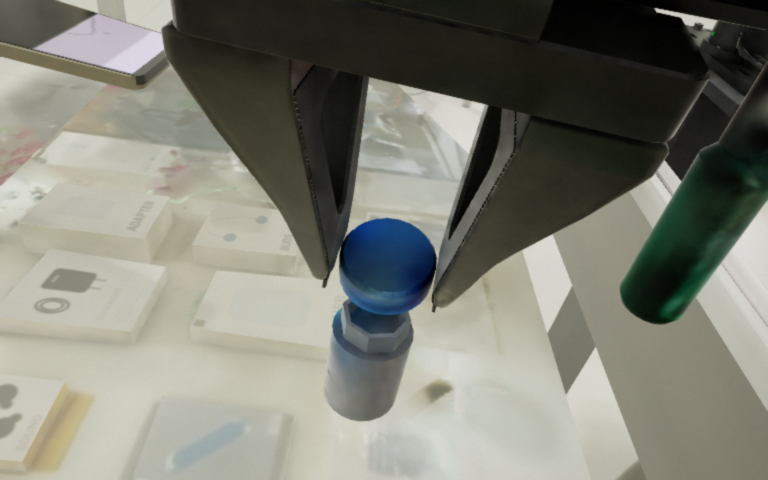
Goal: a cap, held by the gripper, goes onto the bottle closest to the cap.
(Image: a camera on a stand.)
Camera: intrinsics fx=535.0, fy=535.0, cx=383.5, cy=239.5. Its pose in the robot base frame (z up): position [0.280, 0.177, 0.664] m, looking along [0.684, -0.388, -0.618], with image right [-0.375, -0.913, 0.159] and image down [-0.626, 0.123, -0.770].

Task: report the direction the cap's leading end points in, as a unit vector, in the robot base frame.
[0.20, -0.16, -0.97]
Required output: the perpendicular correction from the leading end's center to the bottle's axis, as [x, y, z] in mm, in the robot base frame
[0.0, 0.2, 0.0]
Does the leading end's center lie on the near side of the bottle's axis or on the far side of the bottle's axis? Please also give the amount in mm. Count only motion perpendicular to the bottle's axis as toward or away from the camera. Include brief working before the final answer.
Leading end at x=385, y=273, bottle at x=376, y=311
Gap along the axis ≈ 15.4 mm
Pushed straight on, it lands at x=377, y=311
Its miss has a component of 0.1 px to the far side
Scale that way ≈ 2.45 px/mm
Offset = 0.1 / 2.45 = 0.0 mm
=> 0.0 mm
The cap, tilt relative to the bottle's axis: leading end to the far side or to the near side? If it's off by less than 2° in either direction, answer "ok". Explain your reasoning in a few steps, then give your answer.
If it were straight, the cap would be seen about 48° from end-on
It's seen about 34° from end-on
Its rear end leans 48 - 34 = 14° to the near side, so its leading end points to the far side
=> Far side
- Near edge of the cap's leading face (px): x=377, y=314
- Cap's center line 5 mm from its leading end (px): x=387, y=263
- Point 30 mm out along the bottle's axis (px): x=394, y=232
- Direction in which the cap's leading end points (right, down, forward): [-0.08, 0.60, 0.80]
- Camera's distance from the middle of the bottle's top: 16.0 cm
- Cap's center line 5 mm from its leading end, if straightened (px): x=388, y=260
